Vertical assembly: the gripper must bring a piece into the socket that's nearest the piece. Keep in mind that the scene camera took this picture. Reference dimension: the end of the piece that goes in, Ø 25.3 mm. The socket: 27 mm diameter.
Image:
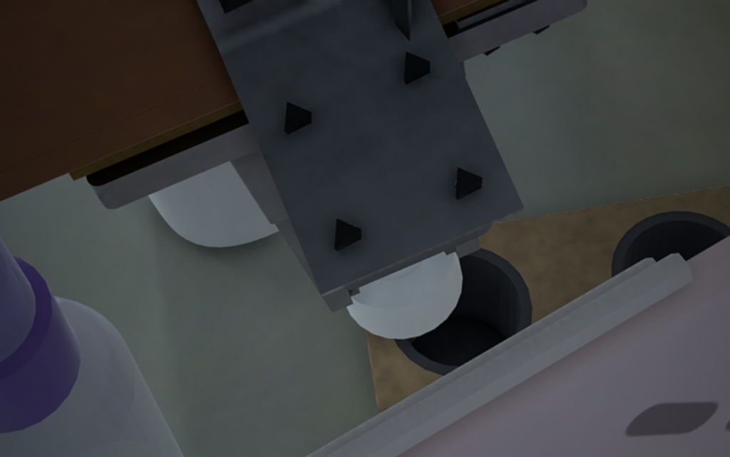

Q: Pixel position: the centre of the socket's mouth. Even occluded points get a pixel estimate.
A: (459,309)

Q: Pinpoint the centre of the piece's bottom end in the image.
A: (402,284)

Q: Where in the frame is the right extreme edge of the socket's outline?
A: (521,305)

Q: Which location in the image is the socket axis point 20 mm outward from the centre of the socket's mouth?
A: (457,265)

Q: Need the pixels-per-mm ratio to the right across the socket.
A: 4.6

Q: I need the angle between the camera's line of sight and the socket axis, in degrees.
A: 27

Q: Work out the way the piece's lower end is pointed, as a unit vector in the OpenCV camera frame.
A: [0.17, 0.49, 0.86]

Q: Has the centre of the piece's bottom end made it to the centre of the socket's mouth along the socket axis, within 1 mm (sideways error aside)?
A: No

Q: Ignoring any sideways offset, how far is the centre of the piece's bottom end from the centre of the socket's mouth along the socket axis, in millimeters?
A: 18.3 mm

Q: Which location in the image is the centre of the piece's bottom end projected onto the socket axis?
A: (458,269)

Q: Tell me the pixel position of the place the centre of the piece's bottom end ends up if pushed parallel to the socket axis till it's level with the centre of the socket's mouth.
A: (406,323)

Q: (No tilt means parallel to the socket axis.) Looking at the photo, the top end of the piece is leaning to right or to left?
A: left

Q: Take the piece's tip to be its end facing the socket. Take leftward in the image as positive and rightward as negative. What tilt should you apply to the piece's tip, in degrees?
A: 5°

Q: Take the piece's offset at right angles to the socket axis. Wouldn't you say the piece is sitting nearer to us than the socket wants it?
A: Yes

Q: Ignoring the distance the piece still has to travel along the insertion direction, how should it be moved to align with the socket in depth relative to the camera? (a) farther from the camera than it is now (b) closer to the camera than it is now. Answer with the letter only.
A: a

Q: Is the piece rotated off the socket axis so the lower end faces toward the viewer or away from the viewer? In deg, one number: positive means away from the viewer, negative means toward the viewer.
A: 0
